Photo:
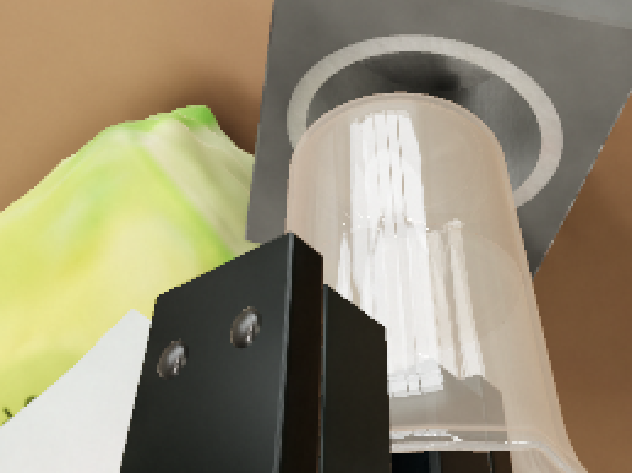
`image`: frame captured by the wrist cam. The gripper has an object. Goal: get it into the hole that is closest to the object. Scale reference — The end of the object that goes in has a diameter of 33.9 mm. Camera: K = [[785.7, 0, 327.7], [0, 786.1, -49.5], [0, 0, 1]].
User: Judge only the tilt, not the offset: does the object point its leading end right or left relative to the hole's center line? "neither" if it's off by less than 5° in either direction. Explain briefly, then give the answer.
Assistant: Leading end at (395, 157)
30 mm back along its center line: (409, 339)
If it were straight, that would be at (374, 337)
The difference has a component of 35.3 px right
At about 7.77 px/mm, that's 35.3 / 7.77 = 4.5 mm
Its tail end leans asin(4.5 / 30) = 9° that way, so its leading end points left
So: Left
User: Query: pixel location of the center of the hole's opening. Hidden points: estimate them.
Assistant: (420, 139)
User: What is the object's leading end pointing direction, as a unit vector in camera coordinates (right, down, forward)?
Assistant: [0.01, -0.57, 0.82]
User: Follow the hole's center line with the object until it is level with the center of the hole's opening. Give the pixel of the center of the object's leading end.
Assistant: (397, 139)
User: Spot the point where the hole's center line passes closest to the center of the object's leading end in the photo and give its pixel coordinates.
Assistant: (419, 156)
